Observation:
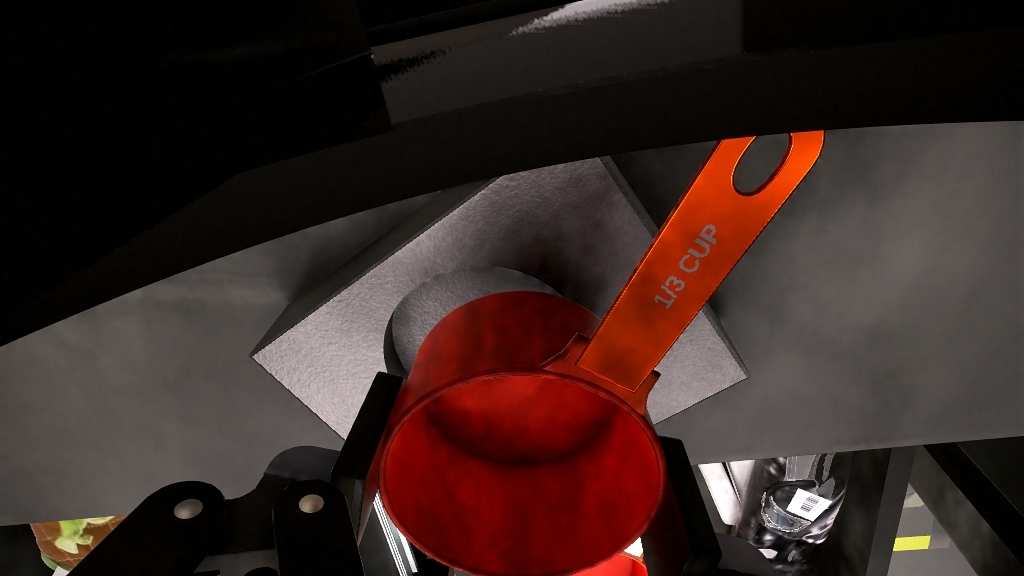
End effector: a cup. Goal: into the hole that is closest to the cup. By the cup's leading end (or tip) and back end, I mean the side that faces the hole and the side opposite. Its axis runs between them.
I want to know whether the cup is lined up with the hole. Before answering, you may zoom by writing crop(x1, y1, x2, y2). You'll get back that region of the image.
crop(150, 46, 680, 576)
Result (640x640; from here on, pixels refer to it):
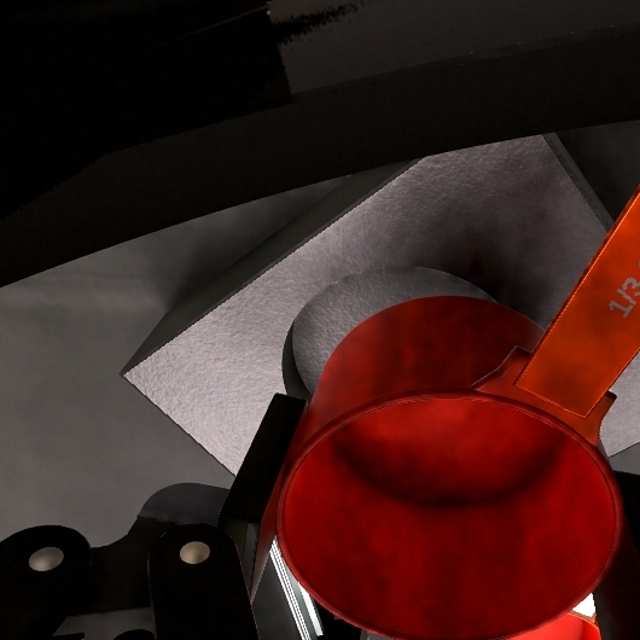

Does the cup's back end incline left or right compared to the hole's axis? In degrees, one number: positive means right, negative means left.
1.0

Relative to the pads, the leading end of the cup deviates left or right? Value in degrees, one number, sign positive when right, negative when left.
-2.3

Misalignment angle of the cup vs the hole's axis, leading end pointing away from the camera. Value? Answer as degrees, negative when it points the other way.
0.4

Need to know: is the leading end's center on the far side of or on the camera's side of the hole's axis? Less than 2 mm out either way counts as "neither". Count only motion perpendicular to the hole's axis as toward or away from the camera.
Camera's side

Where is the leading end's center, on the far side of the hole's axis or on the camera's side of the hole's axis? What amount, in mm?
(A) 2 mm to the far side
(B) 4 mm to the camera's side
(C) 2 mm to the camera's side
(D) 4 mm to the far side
B

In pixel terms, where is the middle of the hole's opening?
x=405, y=377

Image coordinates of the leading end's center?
x=448, y=405

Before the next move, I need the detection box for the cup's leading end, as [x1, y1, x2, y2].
[321, 292, 575, 500]

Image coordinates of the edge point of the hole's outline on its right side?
x=529, y=387

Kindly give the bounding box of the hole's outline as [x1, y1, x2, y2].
[281, 266, 530, 471]

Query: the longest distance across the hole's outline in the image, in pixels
248 px

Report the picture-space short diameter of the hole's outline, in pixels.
206 px

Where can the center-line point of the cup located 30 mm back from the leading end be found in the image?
x=448, y=497

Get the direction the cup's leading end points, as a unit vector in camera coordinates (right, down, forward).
[0.01, -0.46, 0.89]

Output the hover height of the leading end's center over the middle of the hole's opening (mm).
16 mm

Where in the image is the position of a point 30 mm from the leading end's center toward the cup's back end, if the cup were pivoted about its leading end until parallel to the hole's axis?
x=445, y=498

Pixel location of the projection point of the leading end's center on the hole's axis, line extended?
x=401, y=415

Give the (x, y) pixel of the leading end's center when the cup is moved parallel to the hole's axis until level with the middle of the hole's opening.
x=449, y=368
